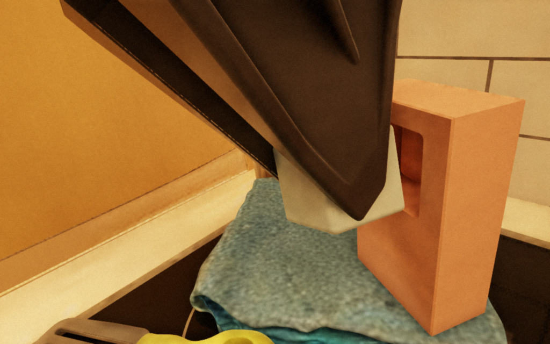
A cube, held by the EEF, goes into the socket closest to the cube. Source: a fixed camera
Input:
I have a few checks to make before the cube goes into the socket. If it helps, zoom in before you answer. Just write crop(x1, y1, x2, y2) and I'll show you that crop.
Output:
crop(240, 80, 460, 300)
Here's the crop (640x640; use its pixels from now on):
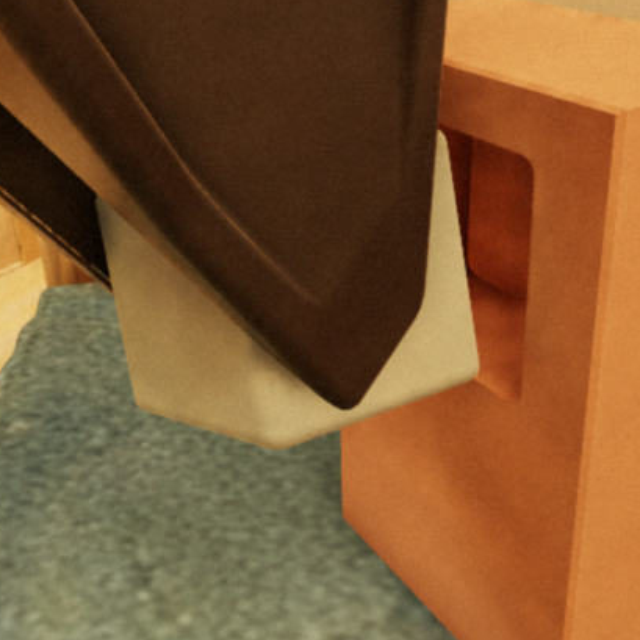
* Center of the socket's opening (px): (435, 242)
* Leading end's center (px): (377, 252)
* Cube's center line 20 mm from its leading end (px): (208, 295)
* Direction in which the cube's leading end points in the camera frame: [0.88, -0.20, 0.42]
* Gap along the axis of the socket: 6.8 mm
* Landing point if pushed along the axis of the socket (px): (435, 235)
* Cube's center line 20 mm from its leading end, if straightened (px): (193, 304)
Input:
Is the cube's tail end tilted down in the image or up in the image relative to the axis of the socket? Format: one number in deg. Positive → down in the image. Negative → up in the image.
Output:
-1
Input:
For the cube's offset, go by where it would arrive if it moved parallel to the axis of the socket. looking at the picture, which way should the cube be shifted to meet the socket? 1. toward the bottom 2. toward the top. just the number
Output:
1
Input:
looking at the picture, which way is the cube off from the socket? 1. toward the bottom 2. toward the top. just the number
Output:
2
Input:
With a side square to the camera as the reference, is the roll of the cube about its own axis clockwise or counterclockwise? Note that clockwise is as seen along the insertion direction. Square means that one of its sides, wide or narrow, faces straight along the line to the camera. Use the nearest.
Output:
Clockwise
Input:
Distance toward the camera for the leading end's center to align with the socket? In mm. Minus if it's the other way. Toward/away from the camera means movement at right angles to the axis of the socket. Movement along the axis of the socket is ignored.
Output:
-0.4
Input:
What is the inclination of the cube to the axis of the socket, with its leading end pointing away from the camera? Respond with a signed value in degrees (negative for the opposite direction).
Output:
10
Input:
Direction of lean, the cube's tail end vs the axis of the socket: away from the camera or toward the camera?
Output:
Toward
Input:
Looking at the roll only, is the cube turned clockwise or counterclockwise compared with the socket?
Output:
Counterclockwise
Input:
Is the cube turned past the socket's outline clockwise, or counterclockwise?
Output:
counterclockwise
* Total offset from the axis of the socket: 0.7 mm
